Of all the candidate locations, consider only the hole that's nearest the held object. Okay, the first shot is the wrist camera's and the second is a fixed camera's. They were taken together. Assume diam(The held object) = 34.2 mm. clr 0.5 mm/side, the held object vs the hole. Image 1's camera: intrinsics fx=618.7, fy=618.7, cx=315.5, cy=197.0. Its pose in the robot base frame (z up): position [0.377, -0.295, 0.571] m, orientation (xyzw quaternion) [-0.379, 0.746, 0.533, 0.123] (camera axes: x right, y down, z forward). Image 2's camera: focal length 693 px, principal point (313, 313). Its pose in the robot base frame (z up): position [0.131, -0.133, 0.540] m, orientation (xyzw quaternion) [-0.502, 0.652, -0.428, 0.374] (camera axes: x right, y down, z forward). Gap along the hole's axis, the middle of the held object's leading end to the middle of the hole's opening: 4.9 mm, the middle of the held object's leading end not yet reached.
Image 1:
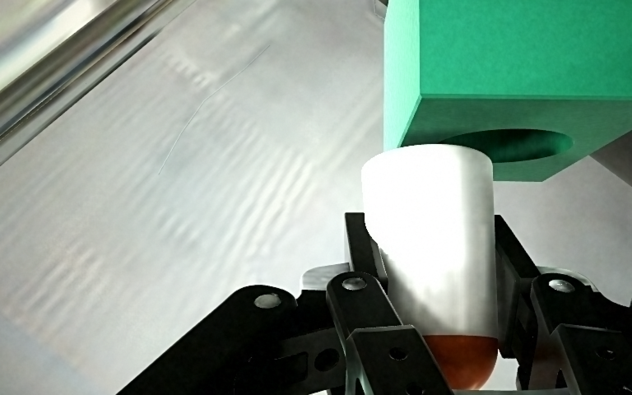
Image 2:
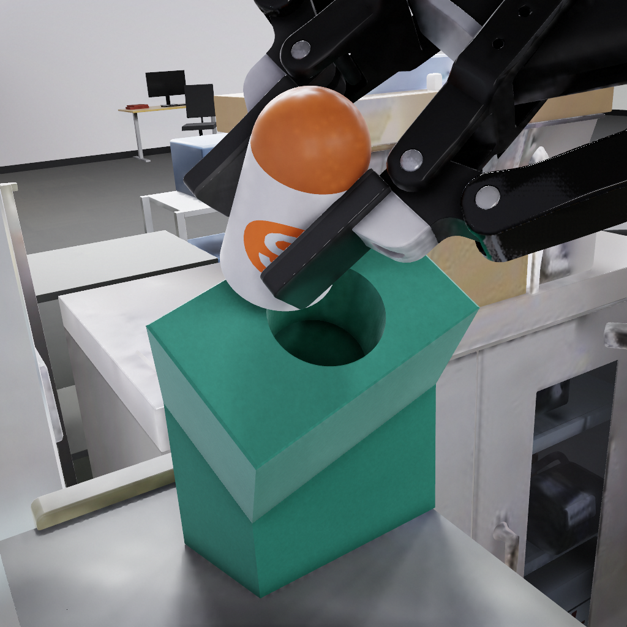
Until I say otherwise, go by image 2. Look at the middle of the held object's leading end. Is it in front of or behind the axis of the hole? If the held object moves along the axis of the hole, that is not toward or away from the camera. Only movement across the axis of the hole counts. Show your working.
Image 2: leading end at (277, 264), hole at (326, 312)
Image 1: leading end at (425, 167), hole at (501, 147)
Let g be the gap along the axis, d the offset away from image 2's camera, and s the offset to the right in image 2
s ≈ -16.2 mm
In image 2 it looks 10.7 mm out along the axis: 0.52 g + 0.85 d + 0.07 s = 10.7
In image 1 it looks 4.4 mm out along the axis: 0.97 g - 0.21 d - 0.12 s = 4.4
Solving: g = 4.9 mm, d = 10.9 mm
Answer: Behind
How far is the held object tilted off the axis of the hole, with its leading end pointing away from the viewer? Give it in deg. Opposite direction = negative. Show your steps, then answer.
If it were straight, the held object would be seen about 35° from end-on
It's seen about 40° from end-on
Its back end leans 40 - 35 = 5° away from the viewer, so its leading end points toward the viewer
Answer: -5
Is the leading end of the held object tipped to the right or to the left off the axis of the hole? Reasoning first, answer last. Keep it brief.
Leading end at (277, 264)
50 mm back along its center line: (314, 134)
If it were straight, that would be at (288, 142)
The difference has a component of 24.9 px to the right
At about 4.26 px/mm, that's 24.9 / 4.26 = 5.8 mm
Its back end leans asin(5.8 / 50) = 7° that way, so its leading end points to the left
Answer: Left
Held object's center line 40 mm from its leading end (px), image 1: (434, 319)
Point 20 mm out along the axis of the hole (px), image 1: (503, 223)
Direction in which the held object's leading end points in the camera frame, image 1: [0.00, -0.95, 0.31]
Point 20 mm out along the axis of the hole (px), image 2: (334, 274)
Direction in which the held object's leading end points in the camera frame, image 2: [-0.22, 0.56, 0.80]
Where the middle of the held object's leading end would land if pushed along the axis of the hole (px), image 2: (276, 273)
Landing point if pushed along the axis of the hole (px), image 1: (425, 150)
